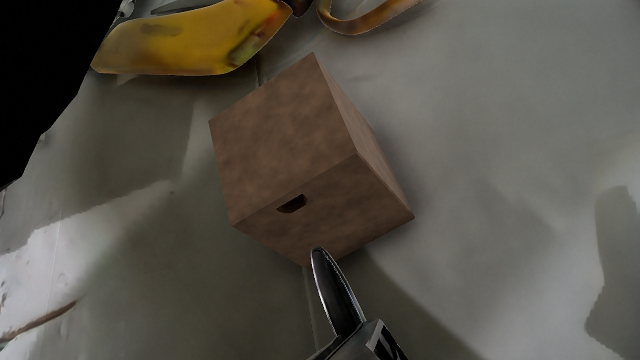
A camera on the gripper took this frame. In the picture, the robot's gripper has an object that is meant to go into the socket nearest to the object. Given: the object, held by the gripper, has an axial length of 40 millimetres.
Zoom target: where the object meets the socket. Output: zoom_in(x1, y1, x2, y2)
zoom_in(180, 80, 440, 340)
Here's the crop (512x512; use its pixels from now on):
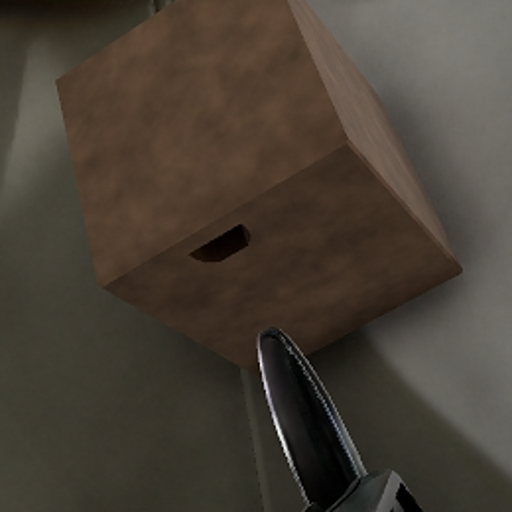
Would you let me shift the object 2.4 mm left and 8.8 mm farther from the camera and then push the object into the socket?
No. Tilt the object's rear end 5° left and 15° closer to the camera, pivoting on its leading end. Then make that move, and guide it straight in.
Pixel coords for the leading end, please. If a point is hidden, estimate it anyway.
[271, 330]
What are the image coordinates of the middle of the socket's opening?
[224, 246]
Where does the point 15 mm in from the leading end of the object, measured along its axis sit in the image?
[323, 451]
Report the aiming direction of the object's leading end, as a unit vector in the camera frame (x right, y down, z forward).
[-0.39, -0.85, 0.34]
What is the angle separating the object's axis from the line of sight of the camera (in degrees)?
77°
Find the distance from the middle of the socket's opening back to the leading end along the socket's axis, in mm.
19.2 mm
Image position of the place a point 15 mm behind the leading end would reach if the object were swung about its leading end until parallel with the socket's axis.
[309, 448]
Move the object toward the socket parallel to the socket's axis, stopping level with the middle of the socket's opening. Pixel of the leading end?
[230, 204]
